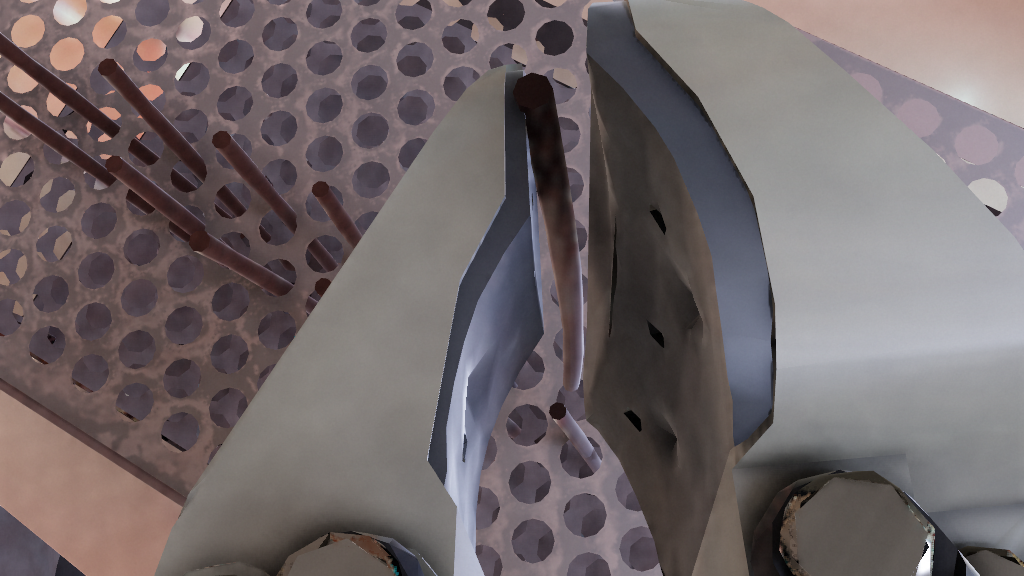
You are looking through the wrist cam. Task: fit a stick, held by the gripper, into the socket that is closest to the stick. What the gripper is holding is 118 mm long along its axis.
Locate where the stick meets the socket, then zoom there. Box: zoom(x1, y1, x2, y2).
zoom(530, 320, 630, 420)
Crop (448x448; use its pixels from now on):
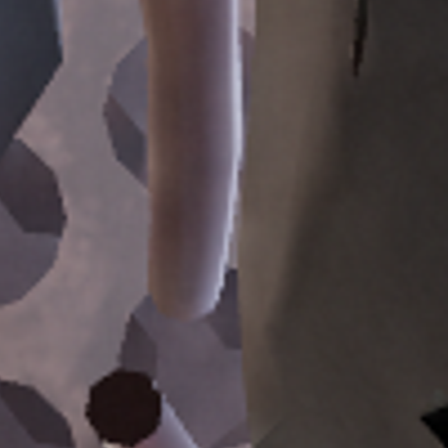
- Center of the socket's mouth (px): [213, 357]
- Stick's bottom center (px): [185, 286]
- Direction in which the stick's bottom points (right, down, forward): [0.07, 0.27, 0.96]
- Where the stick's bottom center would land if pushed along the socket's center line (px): [226, 364]
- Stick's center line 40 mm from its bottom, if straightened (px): [69, 64]

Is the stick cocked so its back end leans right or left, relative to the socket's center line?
Right

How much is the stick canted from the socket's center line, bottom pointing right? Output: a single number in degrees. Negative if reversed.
-3.8

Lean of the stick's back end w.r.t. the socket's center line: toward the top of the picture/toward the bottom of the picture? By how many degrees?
Up, 0.9°

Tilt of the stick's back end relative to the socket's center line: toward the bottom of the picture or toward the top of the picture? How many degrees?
Up, 0.9°
